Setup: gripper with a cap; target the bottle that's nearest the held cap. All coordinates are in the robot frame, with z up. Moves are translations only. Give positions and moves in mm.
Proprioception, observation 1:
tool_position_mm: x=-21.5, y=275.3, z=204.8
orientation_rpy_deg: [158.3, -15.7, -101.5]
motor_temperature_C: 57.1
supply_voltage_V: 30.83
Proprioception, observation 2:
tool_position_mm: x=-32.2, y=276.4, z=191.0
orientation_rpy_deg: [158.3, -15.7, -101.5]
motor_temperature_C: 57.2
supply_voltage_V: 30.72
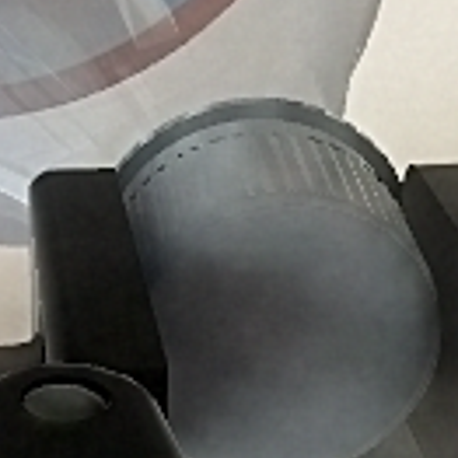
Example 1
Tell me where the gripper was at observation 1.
x=-21.5, y=275.3, z=204.8
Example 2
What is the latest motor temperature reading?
57.2 C
